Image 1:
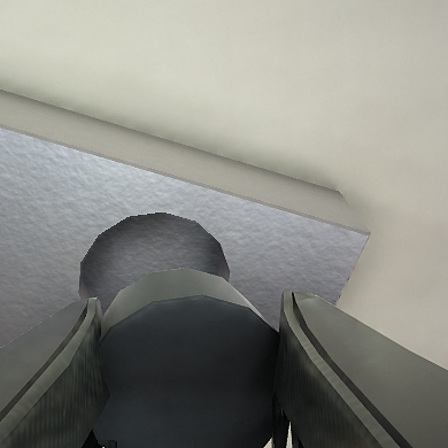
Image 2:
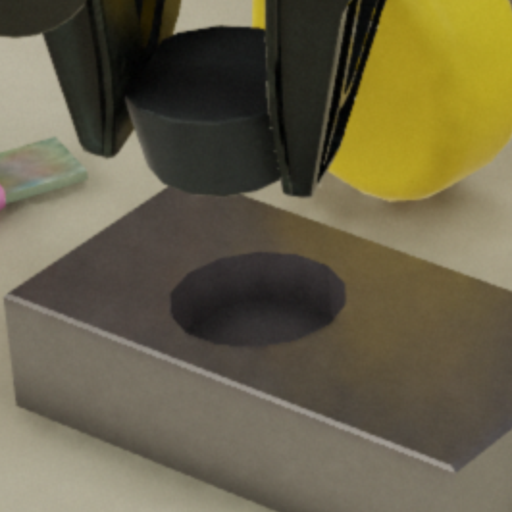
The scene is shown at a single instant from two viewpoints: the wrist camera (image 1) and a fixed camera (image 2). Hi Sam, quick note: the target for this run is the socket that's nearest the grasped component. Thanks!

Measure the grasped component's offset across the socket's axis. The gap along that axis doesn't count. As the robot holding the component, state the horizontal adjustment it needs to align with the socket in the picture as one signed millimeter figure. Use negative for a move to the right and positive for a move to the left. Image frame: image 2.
-2.5 mm
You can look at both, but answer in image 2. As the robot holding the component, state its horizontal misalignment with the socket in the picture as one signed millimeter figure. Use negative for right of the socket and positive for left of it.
+2.5 mm
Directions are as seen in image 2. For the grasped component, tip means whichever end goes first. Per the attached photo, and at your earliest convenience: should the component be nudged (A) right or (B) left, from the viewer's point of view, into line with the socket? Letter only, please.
A
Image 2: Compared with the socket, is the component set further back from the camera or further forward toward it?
Further forward
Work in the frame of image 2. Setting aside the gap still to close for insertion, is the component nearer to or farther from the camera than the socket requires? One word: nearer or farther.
nearer
